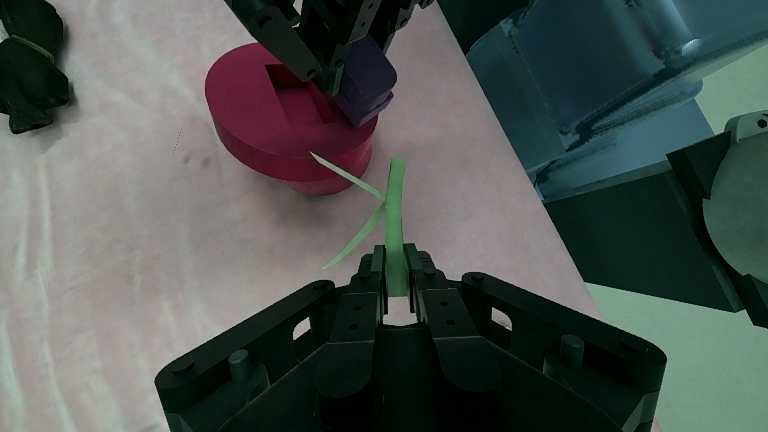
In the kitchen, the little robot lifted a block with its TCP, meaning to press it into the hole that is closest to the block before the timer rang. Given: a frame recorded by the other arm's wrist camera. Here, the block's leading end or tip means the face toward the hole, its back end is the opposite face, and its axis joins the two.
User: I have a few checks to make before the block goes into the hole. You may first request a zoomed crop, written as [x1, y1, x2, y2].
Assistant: [200, 0, 420, 220]
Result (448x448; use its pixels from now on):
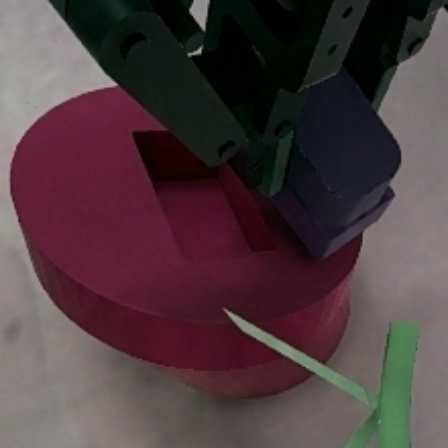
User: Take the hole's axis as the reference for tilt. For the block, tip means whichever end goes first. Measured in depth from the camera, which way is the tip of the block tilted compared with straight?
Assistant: Away from the camera
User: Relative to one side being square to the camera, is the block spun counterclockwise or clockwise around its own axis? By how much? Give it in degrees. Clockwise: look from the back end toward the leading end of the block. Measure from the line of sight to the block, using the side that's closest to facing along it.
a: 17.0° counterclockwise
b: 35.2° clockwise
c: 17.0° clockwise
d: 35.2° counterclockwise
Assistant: b
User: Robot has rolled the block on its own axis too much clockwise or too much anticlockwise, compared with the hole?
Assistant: anticlockwise
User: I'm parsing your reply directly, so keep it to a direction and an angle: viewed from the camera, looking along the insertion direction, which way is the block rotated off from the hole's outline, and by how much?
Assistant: counterclockwise 21.3°
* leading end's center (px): [297, 168]
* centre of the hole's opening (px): [203, 189]
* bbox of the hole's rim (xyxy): [130, 129, 278, 260]
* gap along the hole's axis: 19.2 mm
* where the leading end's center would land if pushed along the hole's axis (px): [289, 210]
